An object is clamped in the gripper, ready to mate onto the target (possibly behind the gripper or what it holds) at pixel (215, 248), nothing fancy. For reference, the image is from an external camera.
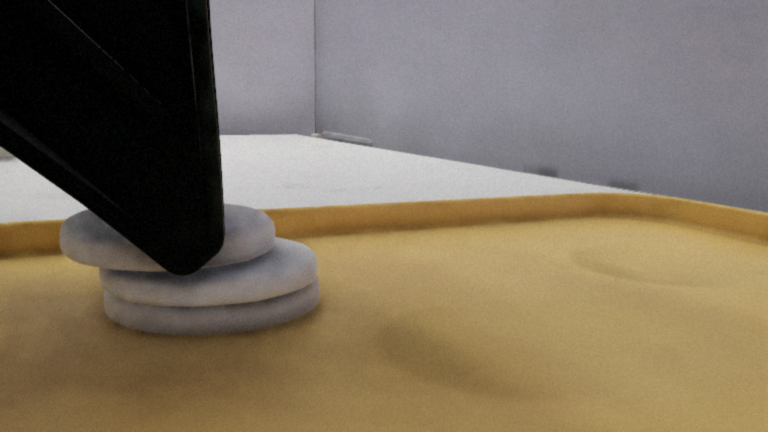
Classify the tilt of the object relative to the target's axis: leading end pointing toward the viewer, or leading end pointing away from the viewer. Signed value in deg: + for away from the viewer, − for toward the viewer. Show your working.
If it were straight, the object would be seen about 78° from end-on
It's seen about 76° from end-on
Its back end leans 78 - 76 = 2° toward the viewer, so its leading end points away from the viewer
So: +2
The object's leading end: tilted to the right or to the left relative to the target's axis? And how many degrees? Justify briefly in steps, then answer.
Leading end at (172, 244)
10 mm back along its center line: (171, 207)
If it were straight, that would be at (170, 207)
The difference has a component of 1.0 px to the right
At about 3.93 px/mm, that's 1.0 / 3.93 = 0.3 mm
Its back end leans asin(0.3 / 10) = 2° that way, so its leading end points to the left
So: 2° left
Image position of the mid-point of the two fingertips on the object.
(219, 209)
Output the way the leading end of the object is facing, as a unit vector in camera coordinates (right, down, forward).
[-0.05, 0.98, 0.19]
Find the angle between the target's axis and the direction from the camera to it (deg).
77
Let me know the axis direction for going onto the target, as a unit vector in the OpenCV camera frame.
[-0.02, 0.98, 0.18]
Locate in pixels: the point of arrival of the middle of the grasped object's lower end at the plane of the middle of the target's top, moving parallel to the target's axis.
(172, 249)
